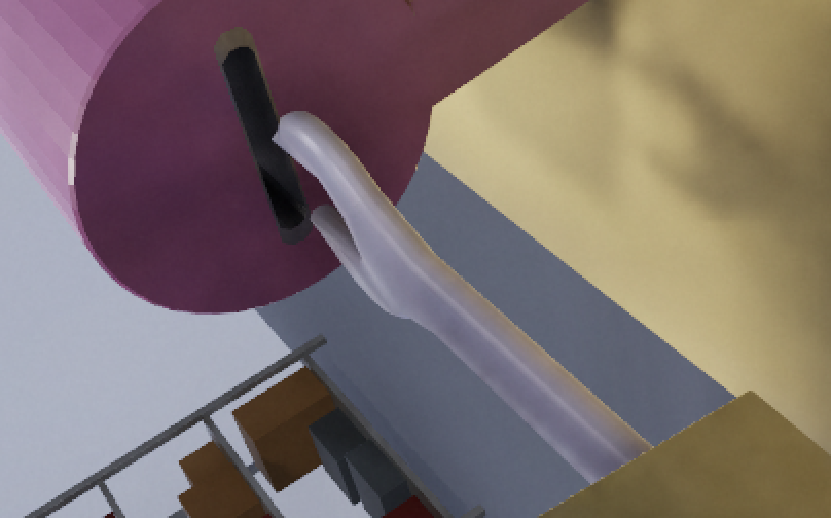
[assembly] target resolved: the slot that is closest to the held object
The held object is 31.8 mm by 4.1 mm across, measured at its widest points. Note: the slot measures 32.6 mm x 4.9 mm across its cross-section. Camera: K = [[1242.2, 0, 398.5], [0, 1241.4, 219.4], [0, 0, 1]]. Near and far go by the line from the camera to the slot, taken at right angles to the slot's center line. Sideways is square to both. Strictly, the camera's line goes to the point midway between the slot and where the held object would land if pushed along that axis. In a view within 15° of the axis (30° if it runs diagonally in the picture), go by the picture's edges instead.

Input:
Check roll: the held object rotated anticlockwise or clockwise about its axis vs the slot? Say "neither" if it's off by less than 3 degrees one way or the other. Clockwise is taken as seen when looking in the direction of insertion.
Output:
Anticlockwise
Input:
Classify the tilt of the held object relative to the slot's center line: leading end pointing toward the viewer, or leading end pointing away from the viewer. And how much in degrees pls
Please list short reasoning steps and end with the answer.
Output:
Leading end at (298, 168)
50 mm back along its center line: (489, 345)
If it were straight, that would be at (507, 360)
The difference has a component of 21.8 px toward the viewer
At about 5.3 px/mm, that's 21.8 / 5.3 = 4.1 mm
Its tail end leans asin(4.1 / 50) = 5° that way, so its leading end points away from the viewer
Final answer: Away, 5 degrees
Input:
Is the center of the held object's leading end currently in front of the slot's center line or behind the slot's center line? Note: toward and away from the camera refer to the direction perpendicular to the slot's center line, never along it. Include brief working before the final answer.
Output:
Leading end at (298, 168), slot at (267, 143)
Gap along the axis ≈ 3.7 mm
Pushed straight in, it lands at (286, 157)
Its miss has a component of 23.7 px away from the viewer
Scale that way ≈ 5.4 px/mm
Offset = 23.7 / 5.4 = 4.4 mm
Final answer: Behind
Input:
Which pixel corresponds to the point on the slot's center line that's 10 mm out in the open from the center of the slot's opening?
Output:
(301, 174)
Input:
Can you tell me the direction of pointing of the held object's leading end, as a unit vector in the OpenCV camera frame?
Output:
[-0.49, -0.43, 0.76]
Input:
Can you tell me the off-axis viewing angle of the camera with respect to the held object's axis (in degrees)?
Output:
36 degrees
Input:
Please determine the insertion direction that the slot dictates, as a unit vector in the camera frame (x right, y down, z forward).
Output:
[-0.54, -0.47, 0.70]
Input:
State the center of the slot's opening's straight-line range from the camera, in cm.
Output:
17.9 cm
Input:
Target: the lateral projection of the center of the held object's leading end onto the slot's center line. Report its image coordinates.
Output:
(279, 154)
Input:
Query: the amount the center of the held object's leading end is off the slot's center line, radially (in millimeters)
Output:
4.4 mm
